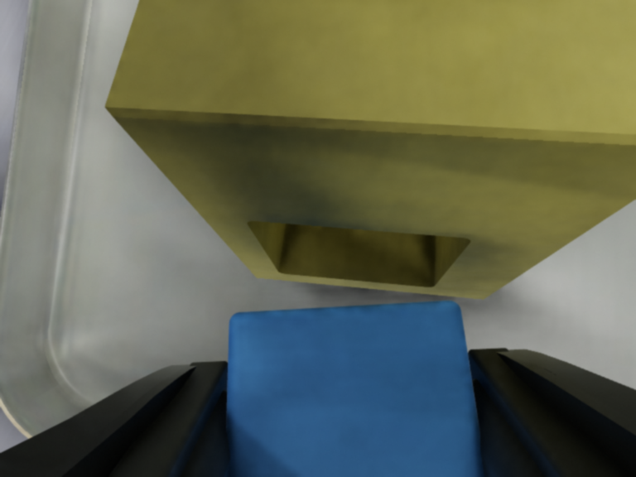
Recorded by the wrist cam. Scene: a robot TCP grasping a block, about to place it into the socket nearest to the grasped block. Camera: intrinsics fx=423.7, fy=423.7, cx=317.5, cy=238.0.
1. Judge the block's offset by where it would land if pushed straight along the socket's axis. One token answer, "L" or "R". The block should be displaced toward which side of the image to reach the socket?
R

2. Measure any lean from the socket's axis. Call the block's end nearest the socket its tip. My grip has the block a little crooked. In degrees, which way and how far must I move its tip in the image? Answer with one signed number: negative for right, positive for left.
-9°

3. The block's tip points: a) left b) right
a

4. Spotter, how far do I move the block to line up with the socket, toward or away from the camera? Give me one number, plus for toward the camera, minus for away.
-9.2 mm
